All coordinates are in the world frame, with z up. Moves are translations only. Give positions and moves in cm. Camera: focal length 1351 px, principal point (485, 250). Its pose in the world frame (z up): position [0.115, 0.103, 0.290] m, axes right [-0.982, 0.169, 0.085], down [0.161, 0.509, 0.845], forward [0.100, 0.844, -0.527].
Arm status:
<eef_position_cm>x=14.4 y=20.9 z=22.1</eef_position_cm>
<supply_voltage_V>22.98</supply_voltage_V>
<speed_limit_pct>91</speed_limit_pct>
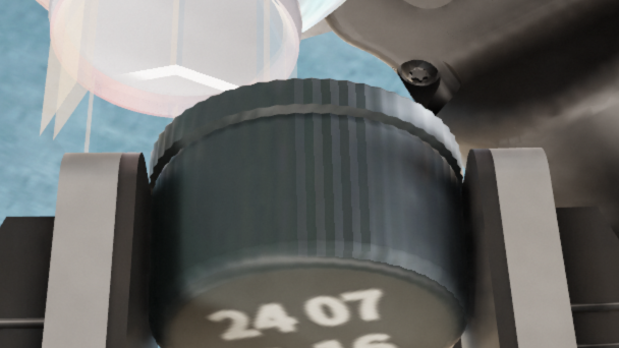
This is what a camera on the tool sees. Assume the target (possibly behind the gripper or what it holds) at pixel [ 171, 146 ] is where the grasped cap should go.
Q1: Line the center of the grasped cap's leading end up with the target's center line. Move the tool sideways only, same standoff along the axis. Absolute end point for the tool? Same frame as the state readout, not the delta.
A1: x=15.8 y=20.8 z=22.1

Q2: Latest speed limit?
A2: 91%
